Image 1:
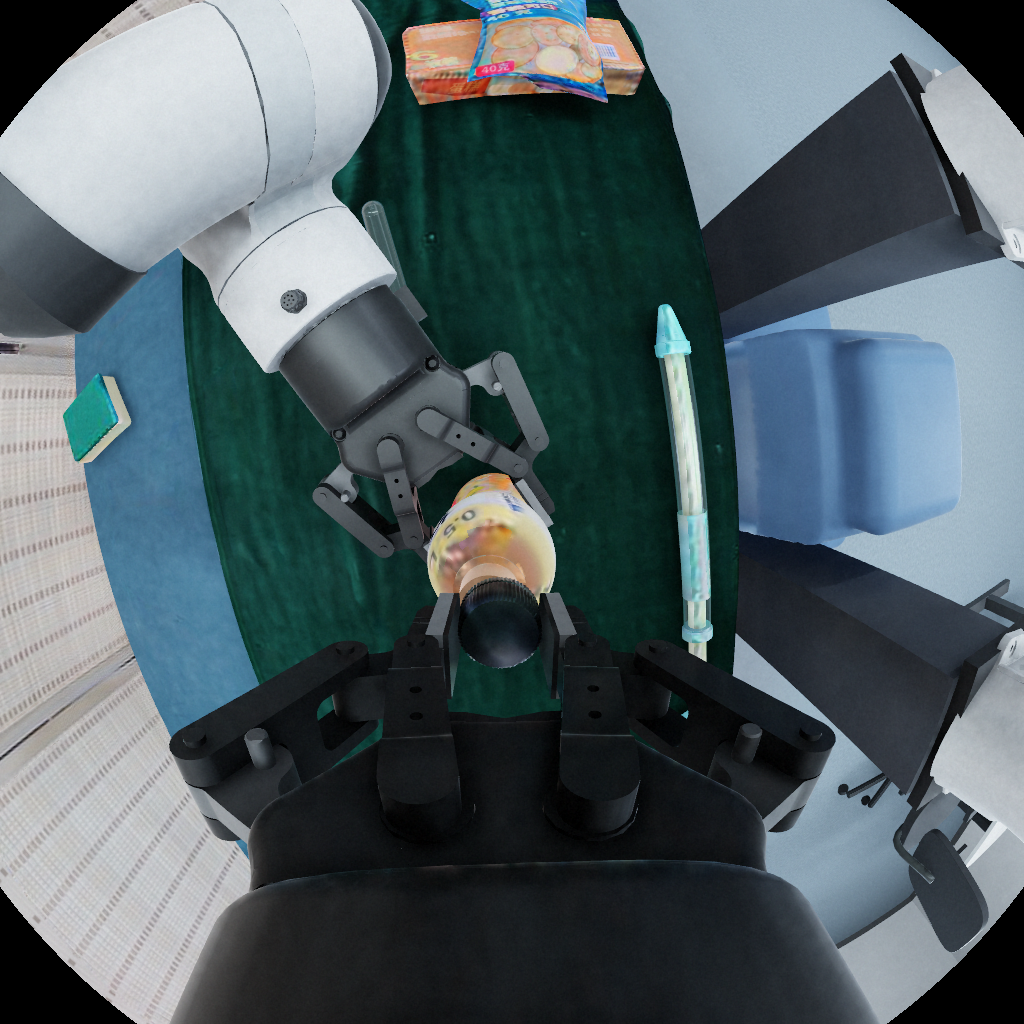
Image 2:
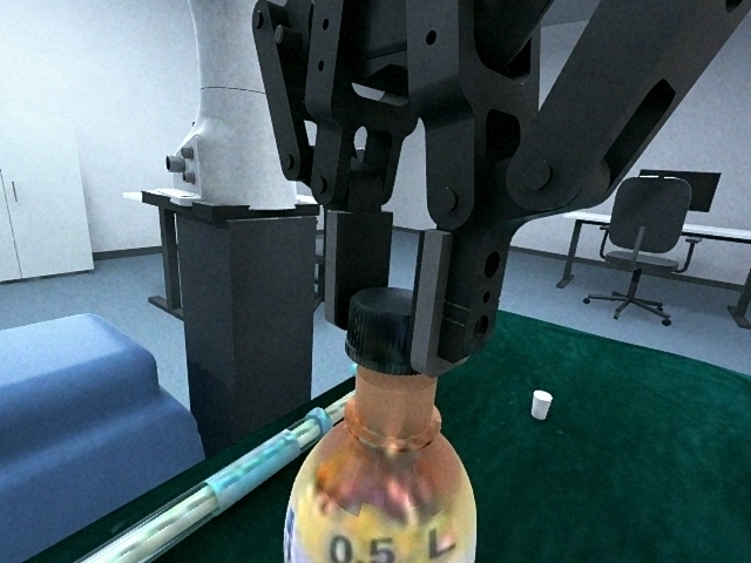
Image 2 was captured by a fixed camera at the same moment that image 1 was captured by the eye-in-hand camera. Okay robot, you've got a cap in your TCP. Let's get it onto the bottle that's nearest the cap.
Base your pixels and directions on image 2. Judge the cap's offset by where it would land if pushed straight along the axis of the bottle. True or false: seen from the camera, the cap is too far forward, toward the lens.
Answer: False

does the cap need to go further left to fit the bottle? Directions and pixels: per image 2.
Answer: no

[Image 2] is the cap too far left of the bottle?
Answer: yes

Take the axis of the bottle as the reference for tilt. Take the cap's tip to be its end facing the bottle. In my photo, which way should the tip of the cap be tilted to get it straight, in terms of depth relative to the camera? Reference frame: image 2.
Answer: Away from the camera

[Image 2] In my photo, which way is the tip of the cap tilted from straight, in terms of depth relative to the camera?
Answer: Toward the camera

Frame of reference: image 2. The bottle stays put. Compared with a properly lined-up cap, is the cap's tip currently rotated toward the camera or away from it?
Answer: The tip is rotated 2° toward the camera.
